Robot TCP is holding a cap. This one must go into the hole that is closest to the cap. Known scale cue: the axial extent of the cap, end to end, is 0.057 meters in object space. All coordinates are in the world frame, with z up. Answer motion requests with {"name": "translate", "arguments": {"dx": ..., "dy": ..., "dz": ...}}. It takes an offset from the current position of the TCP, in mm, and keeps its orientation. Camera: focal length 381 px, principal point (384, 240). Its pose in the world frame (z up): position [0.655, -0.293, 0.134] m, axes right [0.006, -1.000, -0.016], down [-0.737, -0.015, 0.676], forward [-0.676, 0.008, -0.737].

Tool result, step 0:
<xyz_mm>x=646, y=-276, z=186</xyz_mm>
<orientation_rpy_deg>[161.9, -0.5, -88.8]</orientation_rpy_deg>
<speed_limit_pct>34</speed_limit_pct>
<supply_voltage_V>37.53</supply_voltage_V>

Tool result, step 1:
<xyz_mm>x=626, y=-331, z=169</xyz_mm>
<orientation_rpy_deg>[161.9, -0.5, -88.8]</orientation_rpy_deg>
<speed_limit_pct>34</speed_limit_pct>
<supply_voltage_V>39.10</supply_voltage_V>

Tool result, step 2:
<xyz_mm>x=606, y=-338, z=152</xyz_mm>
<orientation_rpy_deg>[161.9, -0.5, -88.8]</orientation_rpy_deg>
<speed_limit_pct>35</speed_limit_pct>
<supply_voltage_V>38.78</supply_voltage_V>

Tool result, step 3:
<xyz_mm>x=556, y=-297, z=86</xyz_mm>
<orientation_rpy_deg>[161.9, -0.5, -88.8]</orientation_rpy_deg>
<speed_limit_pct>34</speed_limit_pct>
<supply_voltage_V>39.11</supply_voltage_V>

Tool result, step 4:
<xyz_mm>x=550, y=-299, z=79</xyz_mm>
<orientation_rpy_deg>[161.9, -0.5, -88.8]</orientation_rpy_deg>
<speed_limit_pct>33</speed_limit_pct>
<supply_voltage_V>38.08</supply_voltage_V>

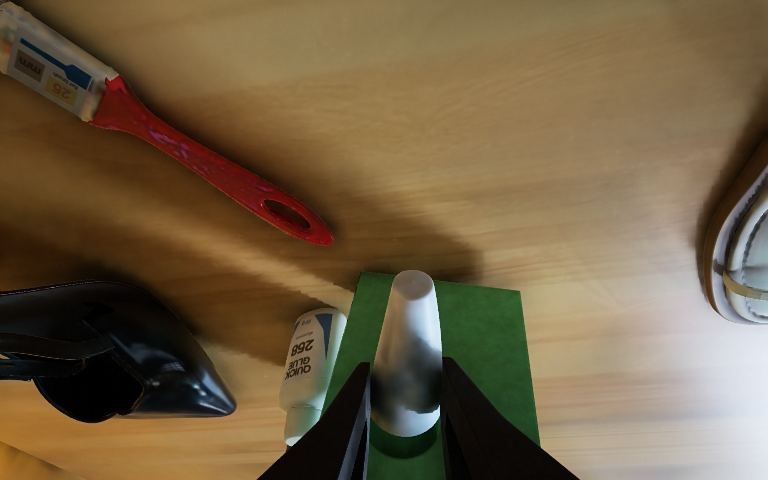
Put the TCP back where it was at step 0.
{"name": "translate", "arguments": {"dx": 96, "dy": 23, "dz": 107}}
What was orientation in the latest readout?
[161.9, -0.5, -88.8]
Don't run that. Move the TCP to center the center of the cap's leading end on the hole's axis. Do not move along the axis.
{"name": "translate", "arguments": {"dx": 0, "dy": 0, "dz": -6}}
